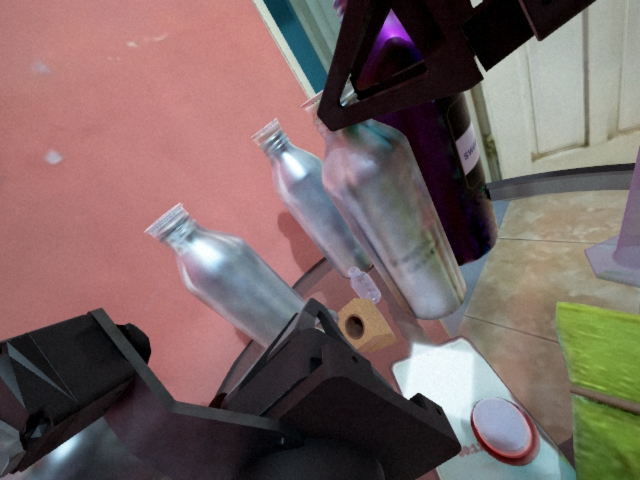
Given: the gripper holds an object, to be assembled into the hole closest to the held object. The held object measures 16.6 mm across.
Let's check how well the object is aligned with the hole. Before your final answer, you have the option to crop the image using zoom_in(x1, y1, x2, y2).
zoom_in(290, 260, 390, 360)
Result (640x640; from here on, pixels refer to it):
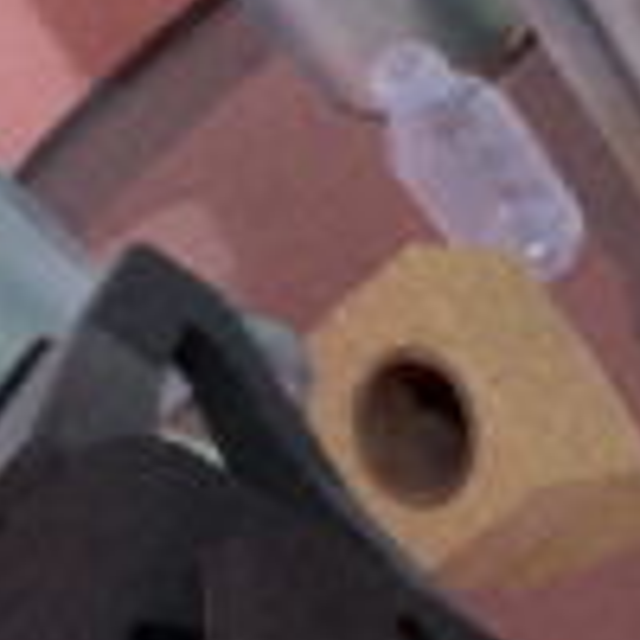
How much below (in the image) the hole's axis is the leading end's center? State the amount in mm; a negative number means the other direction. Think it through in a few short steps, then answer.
Leading end at (260,389), hole at (412,426)
Gap along the axis ≈ 35.4 mm
Pushed straight in, it lands at (421,377)
Its miss has a component of 48.1 px up in the image
Scale that way ≈ 7.3 px/mm
Offset = 48.1 / 7.3 = 6.6 mm
Answer: -6.6
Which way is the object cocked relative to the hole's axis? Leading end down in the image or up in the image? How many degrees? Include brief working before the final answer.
Leading end at (260,389)
10 mm back along its center line: (213,372)
If it were straight, that would be at (207,393)
The difference has a component of 19.9 px up in the image
At about 8.41 px/mm, that's 19.9 / 8.41 = 2.4 mm
Its tail end leans asin(2.4 / 10) = 14° that way, so its leading end points down in the image
Answer: 14° down
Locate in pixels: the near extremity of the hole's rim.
(466,422)
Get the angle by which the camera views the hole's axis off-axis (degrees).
36
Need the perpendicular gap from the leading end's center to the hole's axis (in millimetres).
7.1
